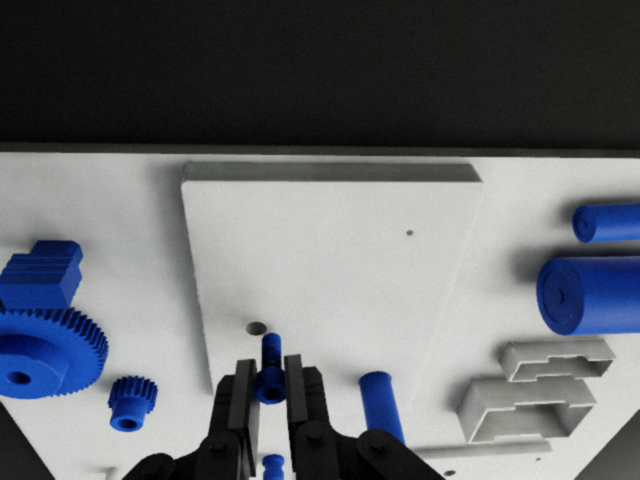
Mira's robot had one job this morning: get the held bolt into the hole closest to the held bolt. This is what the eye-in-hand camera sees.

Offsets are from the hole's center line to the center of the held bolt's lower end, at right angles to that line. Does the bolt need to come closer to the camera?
Yes.
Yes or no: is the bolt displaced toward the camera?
No
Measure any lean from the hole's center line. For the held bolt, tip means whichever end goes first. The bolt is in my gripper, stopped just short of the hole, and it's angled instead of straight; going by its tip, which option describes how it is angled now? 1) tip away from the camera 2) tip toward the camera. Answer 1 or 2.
1
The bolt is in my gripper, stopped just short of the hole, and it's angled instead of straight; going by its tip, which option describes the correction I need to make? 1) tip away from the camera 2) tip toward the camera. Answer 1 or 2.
2
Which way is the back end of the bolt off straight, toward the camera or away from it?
Toward the camera, by 5.2°.
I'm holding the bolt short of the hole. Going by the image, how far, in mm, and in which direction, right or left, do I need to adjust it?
6.5 mm, left
